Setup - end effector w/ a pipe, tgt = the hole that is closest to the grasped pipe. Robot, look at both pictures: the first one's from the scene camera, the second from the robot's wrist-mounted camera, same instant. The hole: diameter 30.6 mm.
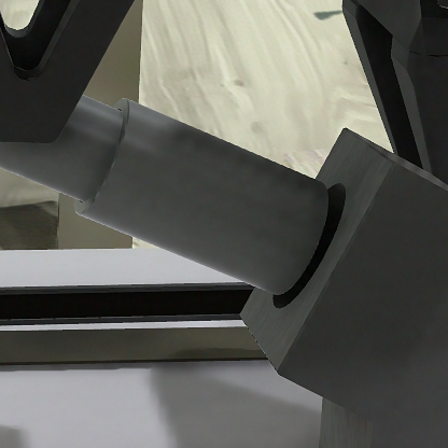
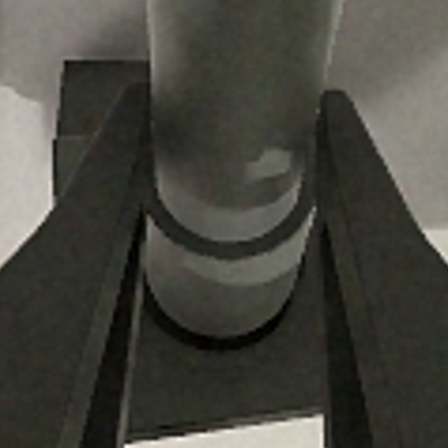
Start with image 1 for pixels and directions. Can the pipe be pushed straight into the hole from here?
Not yet. Tilt the pipe's tail end 4.9° up in the image and 4.4° farther from the camera, pivoting on its leading end. Then push it straight in.
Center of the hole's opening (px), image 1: [308, 245]
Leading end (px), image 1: [299, 238]
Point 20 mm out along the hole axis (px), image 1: [229, 203]
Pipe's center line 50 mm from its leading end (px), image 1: [91, 152]
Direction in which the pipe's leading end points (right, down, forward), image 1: [0.88, 0.37, 0.31]
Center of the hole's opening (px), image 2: [217, 257]
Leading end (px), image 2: [221, 256]
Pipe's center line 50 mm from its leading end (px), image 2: [229, 161]
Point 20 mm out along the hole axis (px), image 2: [232, 233]
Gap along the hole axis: 2.6 mm
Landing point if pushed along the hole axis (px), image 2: [219, 259]
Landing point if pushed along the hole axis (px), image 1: [309, 244]
